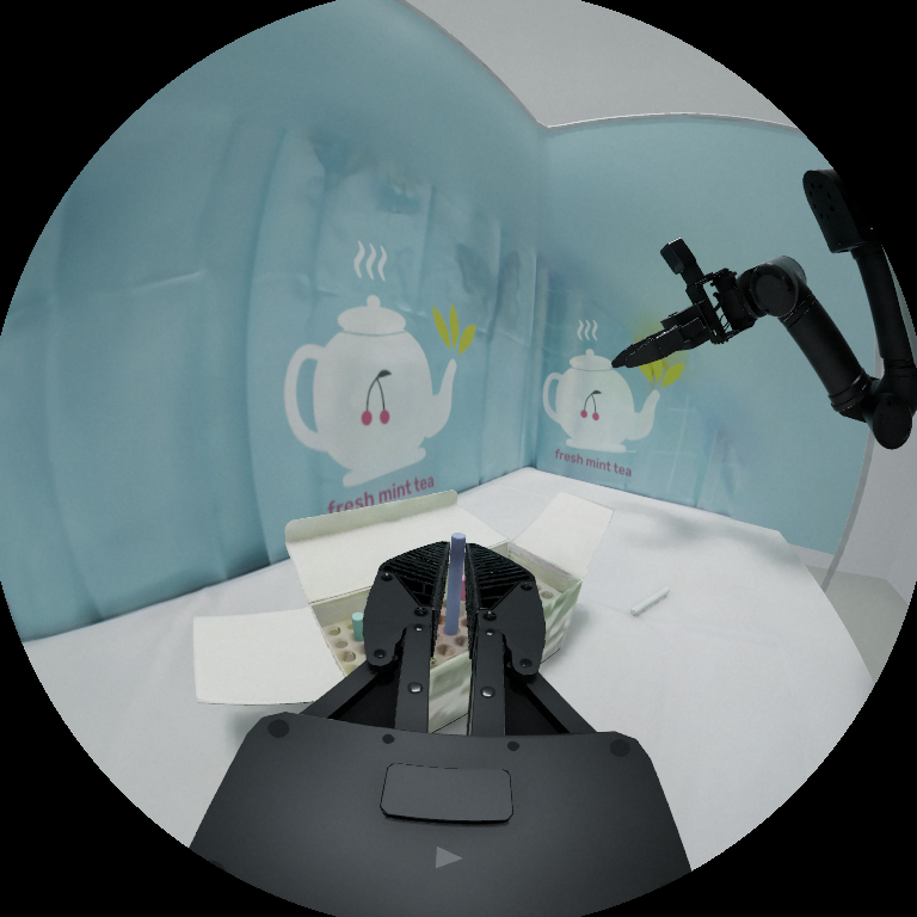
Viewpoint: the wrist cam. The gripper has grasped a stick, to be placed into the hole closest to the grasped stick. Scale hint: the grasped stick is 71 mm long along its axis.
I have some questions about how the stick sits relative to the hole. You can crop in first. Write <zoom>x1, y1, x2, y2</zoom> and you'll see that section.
<zoom>410, 550, 530, 670</zoom>
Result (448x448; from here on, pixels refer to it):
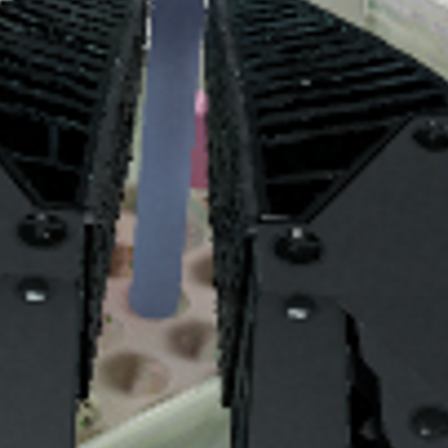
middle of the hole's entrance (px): (164, 301)
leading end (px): (154, 303)
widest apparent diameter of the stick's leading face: 50 px
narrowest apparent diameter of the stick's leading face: 33 px
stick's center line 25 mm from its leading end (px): (163, 192)
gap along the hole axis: 2 mm
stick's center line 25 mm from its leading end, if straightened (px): (161, 195)
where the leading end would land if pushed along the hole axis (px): (153, 311)
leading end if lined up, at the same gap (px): (165, 293)
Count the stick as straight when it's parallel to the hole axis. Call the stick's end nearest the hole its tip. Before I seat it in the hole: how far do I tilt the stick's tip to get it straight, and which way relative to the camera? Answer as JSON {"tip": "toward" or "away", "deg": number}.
{"tip": "away", "deg": 1.7}
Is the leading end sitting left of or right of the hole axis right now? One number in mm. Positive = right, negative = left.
-2
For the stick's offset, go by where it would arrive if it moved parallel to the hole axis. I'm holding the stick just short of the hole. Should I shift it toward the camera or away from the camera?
I should shift it away from the camera.
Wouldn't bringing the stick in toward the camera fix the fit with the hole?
No
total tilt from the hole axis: 1.7°
